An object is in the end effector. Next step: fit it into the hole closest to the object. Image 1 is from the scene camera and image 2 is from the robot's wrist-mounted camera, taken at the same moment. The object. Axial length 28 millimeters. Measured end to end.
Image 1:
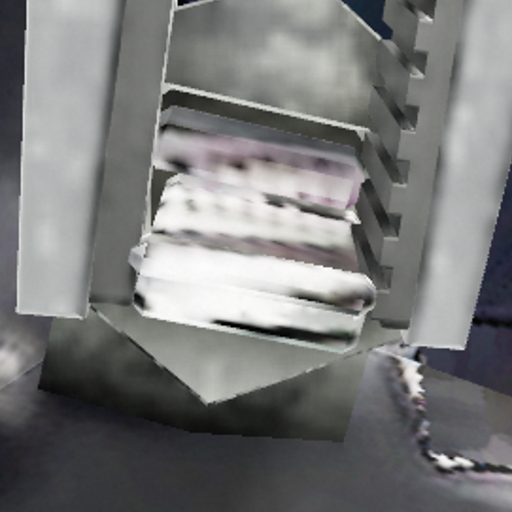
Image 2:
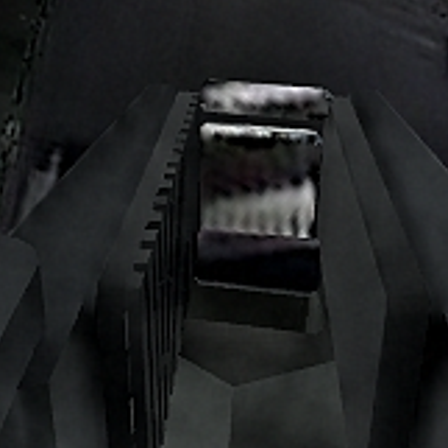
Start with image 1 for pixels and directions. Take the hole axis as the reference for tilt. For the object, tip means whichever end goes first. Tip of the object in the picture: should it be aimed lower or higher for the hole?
lower
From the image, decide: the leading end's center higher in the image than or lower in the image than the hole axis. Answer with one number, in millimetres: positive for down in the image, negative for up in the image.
-0.4
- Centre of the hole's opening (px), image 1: (259, 187)
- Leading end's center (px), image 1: (258, 183)
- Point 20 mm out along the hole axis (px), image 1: (264, 194)
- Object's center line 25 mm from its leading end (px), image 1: (247, 285)
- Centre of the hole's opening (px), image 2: (251, 294)
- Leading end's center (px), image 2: (253, 282)
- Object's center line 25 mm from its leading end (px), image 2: (268, 108)
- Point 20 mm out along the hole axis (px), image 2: (260, 176)
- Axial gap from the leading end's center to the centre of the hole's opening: 2.5 mm
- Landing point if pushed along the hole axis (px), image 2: (252, 295)
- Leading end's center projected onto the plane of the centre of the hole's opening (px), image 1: (258, 183)
